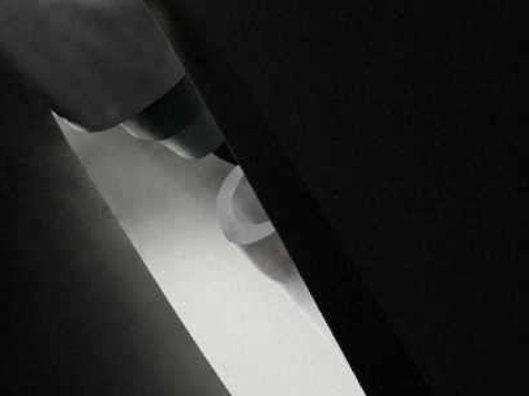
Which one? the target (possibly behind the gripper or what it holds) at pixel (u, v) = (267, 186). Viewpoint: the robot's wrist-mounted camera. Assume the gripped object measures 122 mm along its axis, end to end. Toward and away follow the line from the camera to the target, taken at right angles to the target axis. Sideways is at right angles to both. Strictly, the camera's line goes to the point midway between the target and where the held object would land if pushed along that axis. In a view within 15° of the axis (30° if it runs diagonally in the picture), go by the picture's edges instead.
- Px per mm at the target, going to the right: 7.7
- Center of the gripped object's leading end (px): (236, 163)
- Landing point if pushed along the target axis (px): (302, 241)
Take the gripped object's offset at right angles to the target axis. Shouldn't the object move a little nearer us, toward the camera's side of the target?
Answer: No
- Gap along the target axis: 14.0 mm
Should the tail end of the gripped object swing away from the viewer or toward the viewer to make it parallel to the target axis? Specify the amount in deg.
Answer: Away, 15 degrees
